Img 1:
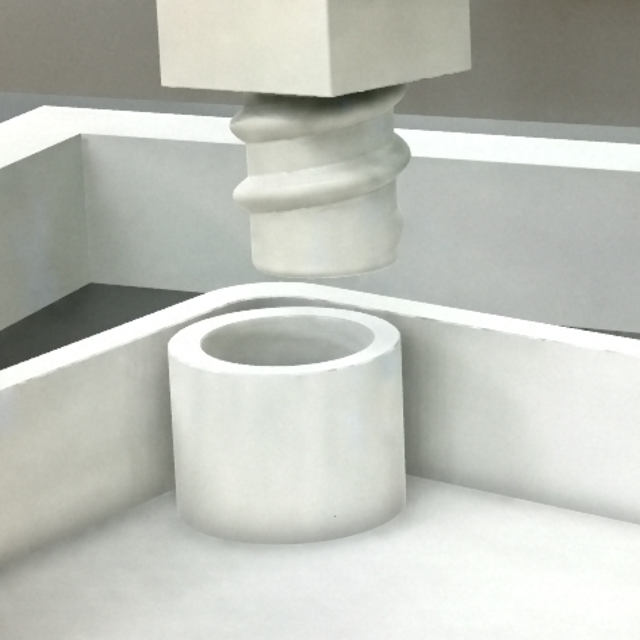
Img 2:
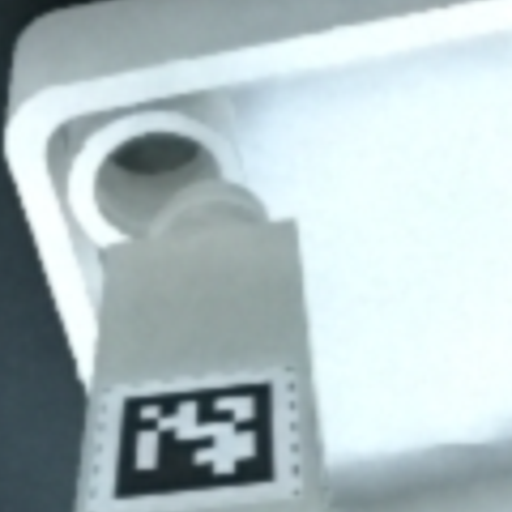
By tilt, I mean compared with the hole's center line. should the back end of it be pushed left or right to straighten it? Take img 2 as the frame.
right
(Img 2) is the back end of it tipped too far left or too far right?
left
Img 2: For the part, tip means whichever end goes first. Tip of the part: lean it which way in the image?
Left
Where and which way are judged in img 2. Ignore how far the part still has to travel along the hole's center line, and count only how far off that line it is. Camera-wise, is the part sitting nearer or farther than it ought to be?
farther
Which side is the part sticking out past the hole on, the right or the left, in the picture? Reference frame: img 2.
right
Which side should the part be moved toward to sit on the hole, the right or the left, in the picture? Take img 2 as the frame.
left
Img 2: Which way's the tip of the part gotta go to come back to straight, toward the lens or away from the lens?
Toward
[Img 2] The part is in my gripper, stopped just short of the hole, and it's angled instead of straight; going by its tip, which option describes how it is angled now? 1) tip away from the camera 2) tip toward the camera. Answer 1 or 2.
1
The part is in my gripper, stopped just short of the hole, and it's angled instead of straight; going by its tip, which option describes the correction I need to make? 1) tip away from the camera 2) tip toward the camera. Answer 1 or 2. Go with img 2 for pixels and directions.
2
